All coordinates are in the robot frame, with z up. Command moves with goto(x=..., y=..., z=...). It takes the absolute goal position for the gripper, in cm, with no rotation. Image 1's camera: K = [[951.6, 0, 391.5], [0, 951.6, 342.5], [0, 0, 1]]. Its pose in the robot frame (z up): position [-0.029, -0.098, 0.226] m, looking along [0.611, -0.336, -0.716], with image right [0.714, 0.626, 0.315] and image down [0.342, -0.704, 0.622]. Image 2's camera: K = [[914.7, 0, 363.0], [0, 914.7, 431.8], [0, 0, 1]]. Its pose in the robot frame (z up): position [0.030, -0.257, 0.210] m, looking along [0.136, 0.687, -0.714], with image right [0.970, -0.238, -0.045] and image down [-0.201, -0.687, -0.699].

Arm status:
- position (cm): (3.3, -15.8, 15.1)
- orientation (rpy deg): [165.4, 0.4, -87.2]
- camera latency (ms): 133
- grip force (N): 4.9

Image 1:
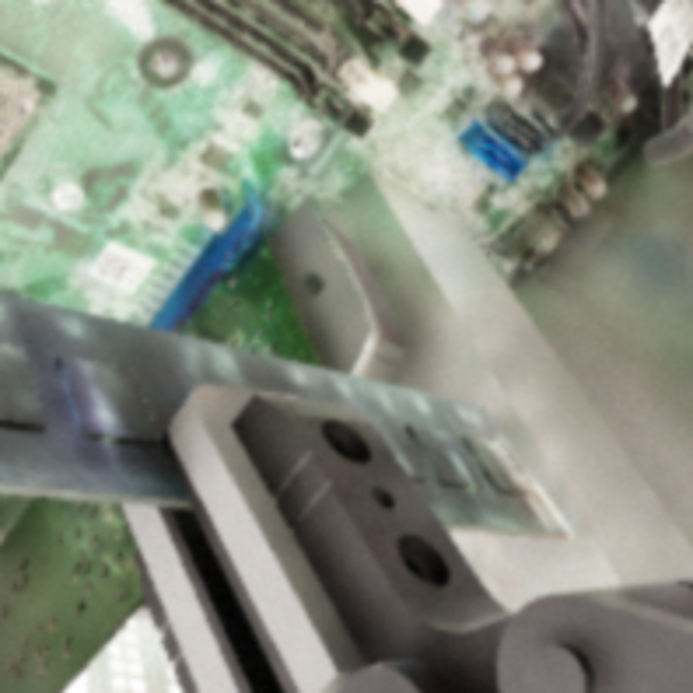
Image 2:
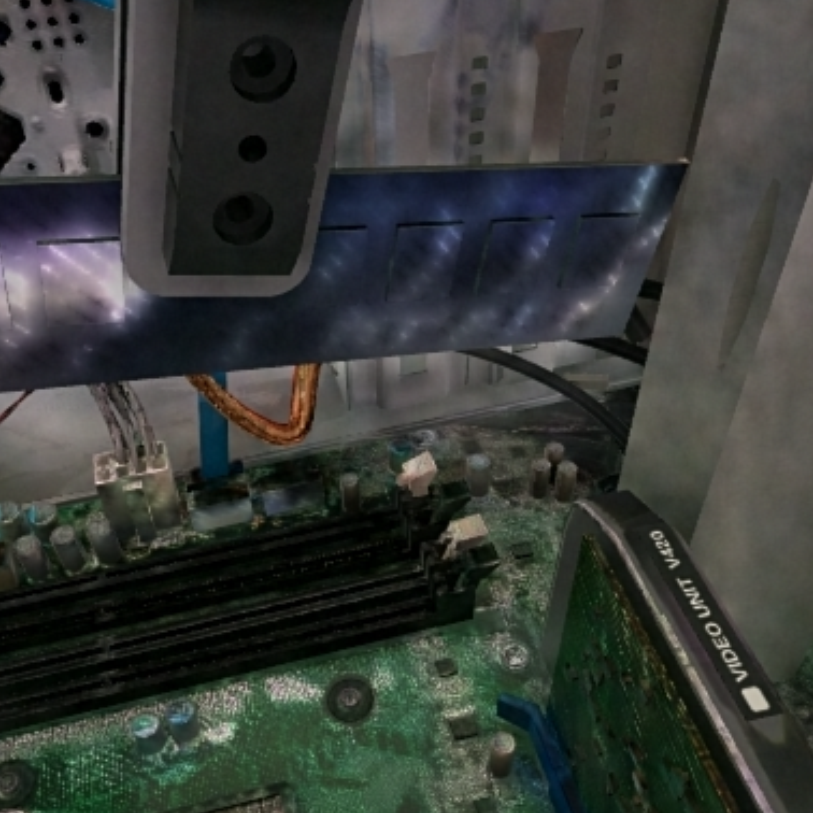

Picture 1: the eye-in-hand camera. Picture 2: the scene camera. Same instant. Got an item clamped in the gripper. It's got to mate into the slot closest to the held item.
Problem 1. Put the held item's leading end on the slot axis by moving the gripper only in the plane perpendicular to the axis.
goto(x=3.3, y=-17.4, z=15.6)

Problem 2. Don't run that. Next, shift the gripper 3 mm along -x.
goto(x=3.0, y=-15.8, z=15.1)
